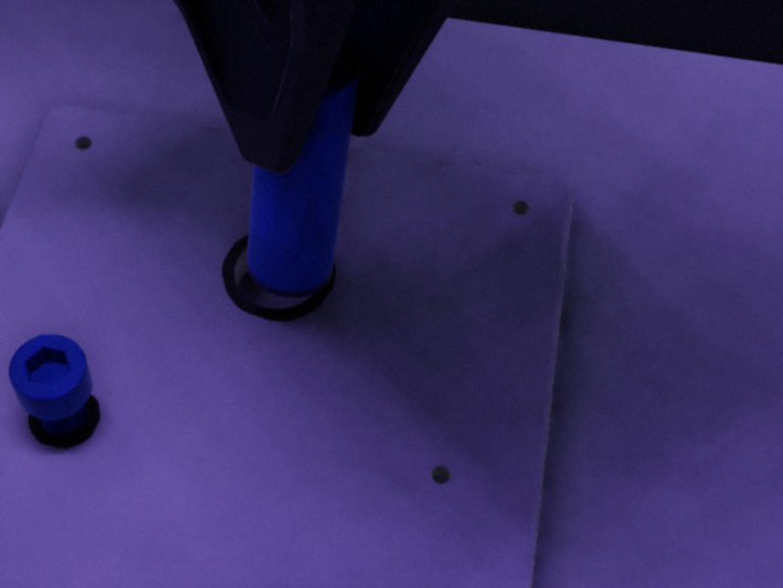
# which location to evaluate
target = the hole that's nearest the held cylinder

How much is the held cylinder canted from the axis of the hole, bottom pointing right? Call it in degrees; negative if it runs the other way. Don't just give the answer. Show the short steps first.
Bottom at (289, 267)
20 mm back along its center line: (297, 190)
If it were straight, that would be at (286, 204)
The difference has a component of 11.6 px right
At about 5.7 px/mm, that's 11.6 / 5.7 = 2.0 mm
Its top leans asin(2.0 / 20) = 6° that way, so its bottom points left
=> -6
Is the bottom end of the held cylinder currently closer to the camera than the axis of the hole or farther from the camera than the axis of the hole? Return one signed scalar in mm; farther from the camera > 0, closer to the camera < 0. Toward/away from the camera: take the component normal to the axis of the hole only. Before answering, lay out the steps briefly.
Bottom at (289, 267), hole at (278, 271)
Gap along the axis ≈ 7.9 mm
Pushed straight in, it lands at (290, 289)
Its miss has a component of 19.1 px closer to the camera
Scale that way ≈ 4.35 px/mm
Offset = 19.1 / 4.35 = 4.4 mm
=> -4.4
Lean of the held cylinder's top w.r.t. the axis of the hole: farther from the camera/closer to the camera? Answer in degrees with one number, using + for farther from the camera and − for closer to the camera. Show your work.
If it were straight, the held cylinder would be seen about 34° from end-on
It's seen about 43° from end-on
Its top leans 43 - 34 = 9° farther from the camera, so its bottom points closer to the camera
=> +9
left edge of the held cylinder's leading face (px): (246, 266)
